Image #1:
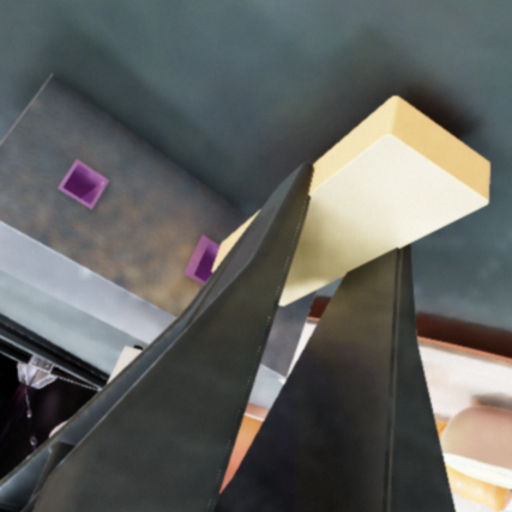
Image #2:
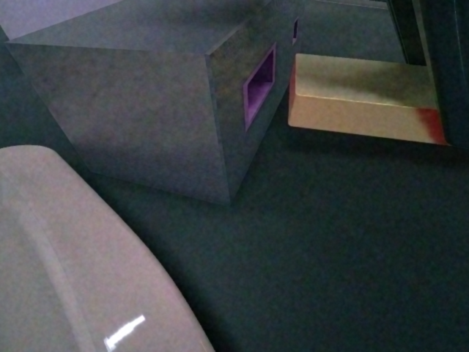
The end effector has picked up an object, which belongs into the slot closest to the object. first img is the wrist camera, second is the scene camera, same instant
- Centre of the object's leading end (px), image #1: [251, 275]
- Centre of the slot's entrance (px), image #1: [234, 280]
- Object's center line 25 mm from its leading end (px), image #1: [296, 246]
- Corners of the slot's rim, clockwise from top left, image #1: [208, 243], [271, 284], [259, 315], [193, 274]
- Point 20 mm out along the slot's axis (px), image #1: [274, 272]
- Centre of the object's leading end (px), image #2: [292, 87]
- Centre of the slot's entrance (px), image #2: [261, 83]
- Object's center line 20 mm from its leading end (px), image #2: [363, 95]
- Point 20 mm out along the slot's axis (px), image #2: [332, 89]
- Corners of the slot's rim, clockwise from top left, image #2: [273, 48], [272, 82], [248, 122], [247, 85]
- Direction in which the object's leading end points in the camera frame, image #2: [-0.99, -0.14, 0.09]
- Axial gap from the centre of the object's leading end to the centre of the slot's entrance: 9.0 mm
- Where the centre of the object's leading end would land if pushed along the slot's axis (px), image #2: [262, 84]
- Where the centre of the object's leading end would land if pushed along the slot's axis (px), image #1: [235, 278]

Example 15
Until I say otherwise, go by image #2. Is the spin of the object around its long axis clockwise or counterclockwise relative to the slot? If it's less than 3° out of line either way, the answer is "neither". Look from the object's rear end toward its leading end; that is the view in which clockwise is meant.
neither

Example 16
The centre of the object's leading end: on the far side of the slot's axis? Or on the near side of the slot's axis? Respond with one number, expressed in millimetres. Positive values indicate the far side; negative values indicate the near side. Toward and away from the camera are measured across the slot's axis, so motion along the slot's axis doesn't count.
0.2

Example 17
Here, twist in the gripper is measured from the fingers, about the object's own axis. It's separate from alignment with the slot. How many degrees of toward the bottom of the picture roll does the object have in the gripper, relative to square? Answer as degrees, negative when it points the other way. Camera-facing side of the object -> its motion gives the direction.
0

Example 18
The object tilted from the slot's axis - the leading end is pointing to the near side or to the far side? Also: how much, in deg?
13° to the near side

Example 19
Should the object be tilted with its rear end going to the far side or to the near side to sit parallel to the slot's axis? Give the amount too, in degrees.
13° to the near side

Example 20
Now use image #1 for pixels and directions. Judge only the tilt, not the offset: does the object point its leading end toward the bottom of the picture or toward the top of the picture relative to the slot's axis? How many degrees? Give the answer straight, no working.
12° down
